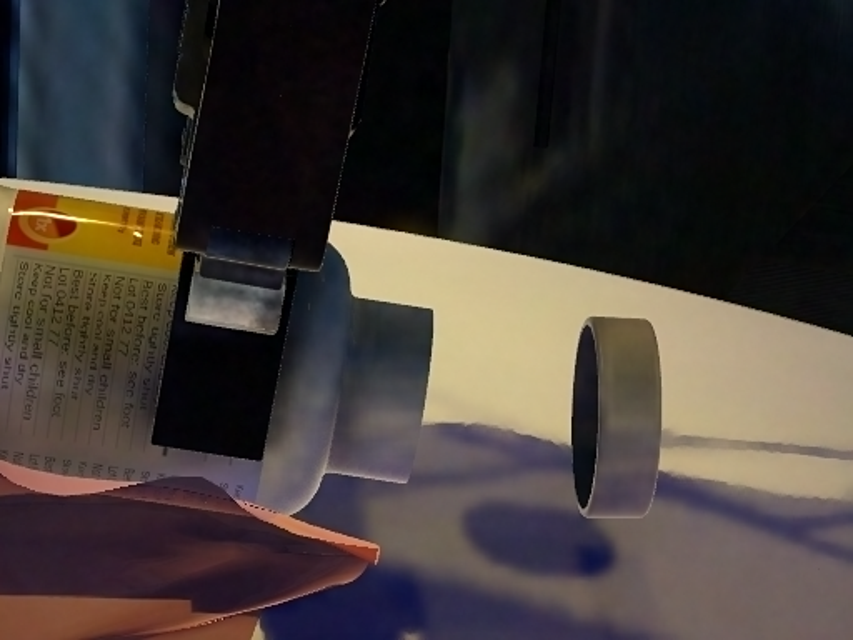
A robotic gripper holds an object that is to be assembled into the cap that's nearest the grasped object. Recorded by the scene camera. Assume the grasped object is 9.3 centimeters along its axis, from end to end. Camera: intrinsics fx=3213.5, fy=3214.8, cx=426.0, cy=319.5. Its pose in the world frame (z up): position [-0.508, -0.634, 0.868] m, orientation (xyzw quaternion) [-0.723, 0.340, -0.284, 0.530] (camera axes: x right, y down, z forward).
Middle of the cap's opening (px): [585, 416]
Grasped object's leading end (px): [418, 396]
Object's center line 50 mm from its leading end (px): [166, 357]
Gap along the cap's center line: 33.6 mm
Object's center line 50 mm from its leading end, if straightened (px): [163, 389]
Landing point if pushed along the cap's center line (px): [587, 400]
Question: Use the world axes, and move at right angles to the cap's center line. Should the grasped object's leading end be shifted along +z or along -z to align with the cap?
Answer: -z
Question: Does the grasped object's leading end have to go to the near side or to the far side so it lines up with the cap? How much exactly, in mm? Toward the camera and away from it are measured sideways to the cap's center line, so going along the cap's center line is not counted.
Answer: Hard to tell from this view: somewhere between 1.0 mm to the near side and 10.0 mm to the far side. I'd look again from closer, or from another side.
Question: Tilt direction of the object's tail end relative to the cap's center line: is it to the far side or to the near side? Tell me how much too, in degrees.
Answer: 0 degrees
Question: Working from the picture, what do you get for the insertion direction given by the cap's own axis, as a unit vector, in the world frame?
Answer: [0.67, -0.74, 0.00]
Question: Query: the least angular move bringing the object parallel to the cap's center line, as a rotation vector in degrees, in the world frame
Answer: [-5, -5, 2]
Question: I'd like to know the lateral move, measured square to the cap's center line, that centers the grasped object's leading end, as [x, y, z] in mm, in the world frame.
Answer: [1.5, 1.3, -4.1]
